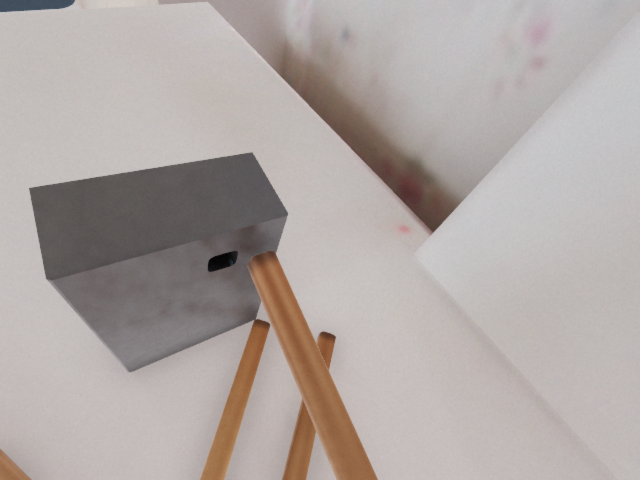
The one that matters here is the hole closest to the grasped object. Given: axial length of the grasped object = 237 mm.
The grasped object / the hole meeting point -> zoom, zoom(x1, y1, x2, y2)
zoom(120, 180, 280, 340)
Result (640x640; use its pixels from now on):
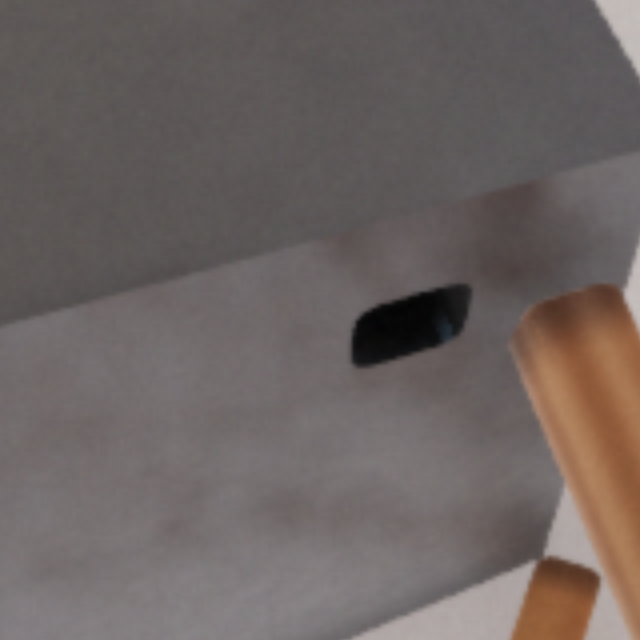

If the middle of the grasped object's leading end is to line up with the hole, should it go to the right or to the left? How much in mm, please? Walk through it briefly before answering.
Leading end at (560, 308), hole at (411, 326)
Gap along the axis ≈ 3.4 mm
Pushed straight in, it lands at (540, 269)
Its miss has a component of 140.6 px to the right
Scale that way ≈ 14.74 px/mm
Offset = 140.6 / 14.74 = 9.5 mm
So: 9.5 mm left

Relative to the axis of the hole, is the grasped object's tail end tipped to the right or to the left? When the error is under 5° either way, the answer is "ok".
ok

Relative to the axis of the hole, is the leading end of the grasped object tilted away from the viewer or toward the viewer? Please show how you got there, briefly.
If it were straight, the grasped object would be seen about 65° from end-on
It's seen about 73° from end-on
Its tail end leans 73 - 65 = 8° away from the viewer, so its leading end points toward the viewer
So: toward
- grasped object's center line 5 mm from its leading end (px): (588, 372)
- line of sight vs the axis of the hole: 63°
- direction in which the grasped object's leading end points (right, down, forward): [-0.43, -0.86, 0.26]
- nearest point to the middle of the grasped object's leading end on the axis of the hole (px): (430, 367)
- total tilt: 9°
